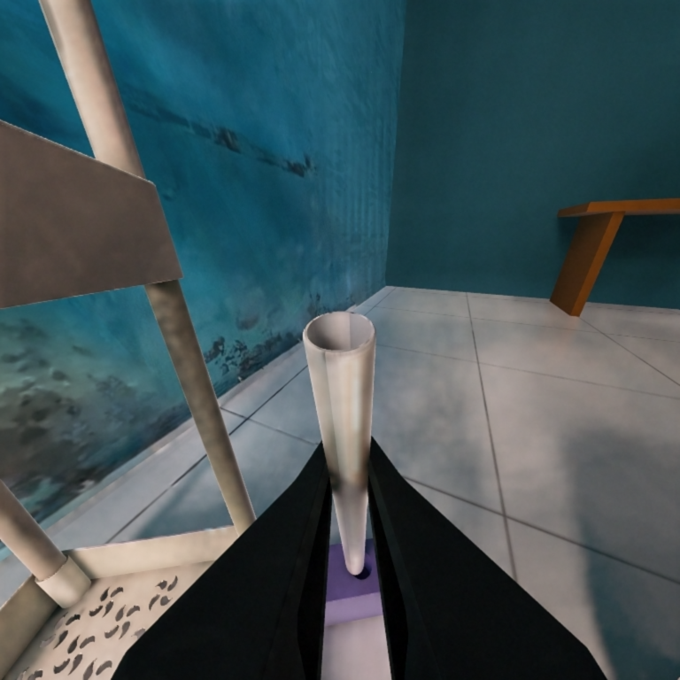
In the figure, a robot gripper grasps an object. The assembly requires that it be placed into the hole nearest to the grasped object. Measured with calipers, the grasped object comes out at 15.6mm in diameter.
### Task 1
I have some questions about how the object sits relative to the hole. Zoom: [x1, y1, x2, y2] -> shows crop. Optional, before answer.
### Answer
[280, 520, 380, 620]
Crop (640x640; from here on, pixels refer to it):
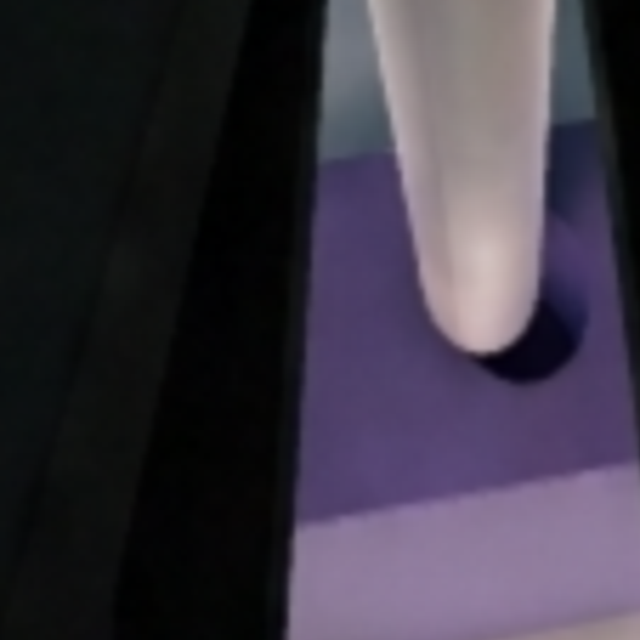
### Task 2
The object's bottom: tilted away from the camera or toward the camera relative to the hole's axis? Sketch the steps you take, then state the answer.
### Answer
If it were straight, the object would be seen about 22° from end-on
It's seen about 8° from end-on
Its rear end leans 22 - 8 = 14° toward the camera, so its bottom points away from the camera
Answer: away
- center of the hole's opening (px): (517, 285)
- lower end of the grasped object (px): (480, 271)
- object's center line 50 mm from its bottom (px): (474, 182)
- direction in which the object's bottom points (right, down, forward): [0.05, 0.79, 0.61]
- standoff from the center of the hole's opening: 5.4 mm
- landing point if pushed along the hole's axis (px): (479, 291)
